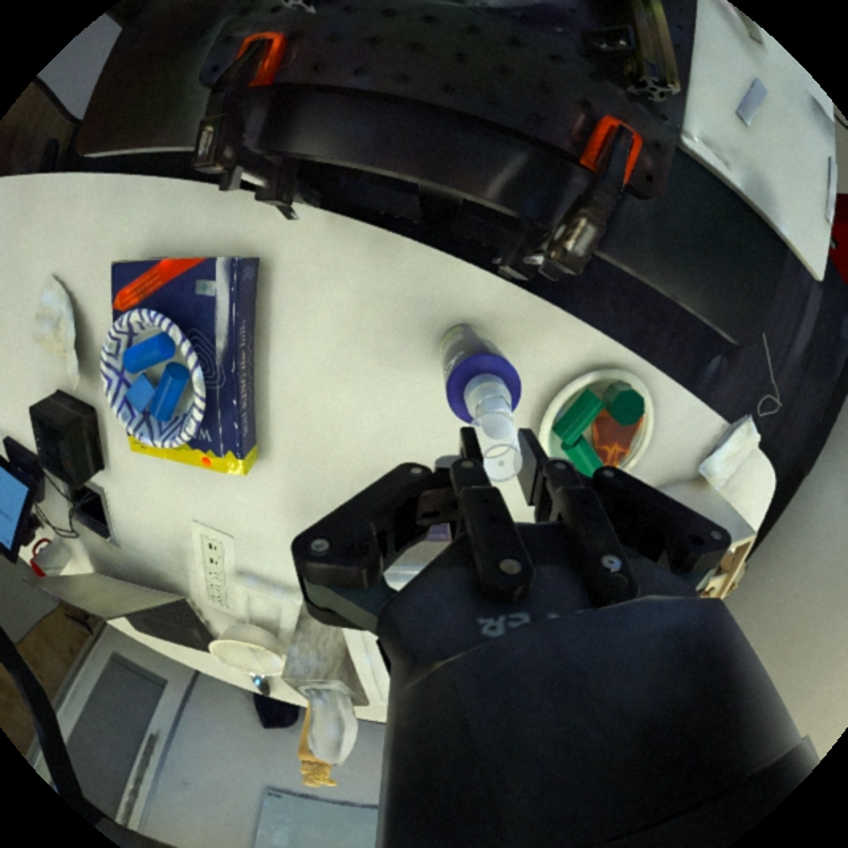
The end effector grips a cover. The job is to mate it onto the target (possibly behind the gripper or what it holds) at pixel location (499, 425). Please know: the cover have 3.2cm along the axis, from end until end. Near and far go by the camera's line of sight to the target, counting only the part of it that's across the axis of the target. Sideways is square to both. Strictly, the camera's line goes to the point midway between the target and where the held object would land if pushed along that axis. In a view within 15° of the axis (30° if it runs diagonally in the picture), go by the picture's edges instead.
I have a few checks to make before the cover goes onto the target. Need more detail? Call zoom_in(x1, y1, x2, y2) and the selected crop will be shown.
zoom_in(430, 360, 570, 500)
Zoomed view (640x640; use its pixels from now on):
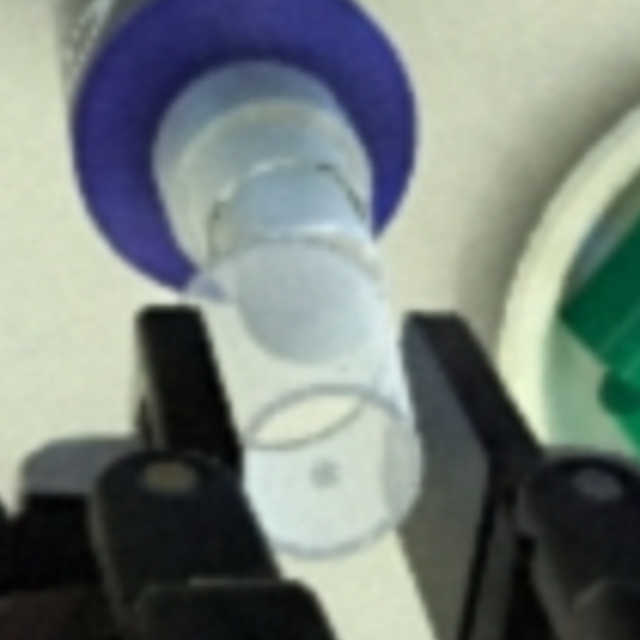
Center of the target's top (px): [315, 298]
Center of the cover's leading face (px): [279, 344]
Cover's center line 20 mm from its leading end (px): [307, 422]
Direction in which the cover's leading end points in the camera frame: [0.03, -0.36, 0.93]
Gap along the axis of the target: 4.3 mm
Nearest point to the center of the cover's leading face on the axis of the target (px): [322, 315]
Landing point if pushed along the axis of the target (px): [273, 327]
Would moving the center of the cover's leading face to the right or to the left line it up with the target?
Right
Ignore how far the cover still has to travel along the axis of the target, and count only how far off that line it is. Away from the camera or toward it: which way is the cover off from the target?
away
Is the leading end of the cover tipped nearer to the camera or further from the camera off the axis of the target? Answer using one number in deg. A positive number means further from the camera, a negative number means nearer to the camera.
+4
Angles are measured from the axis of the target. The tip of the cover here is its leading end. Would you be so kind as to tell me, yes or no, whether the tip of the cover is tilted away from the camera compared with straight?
Yes
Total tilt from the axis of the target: 4 degrees
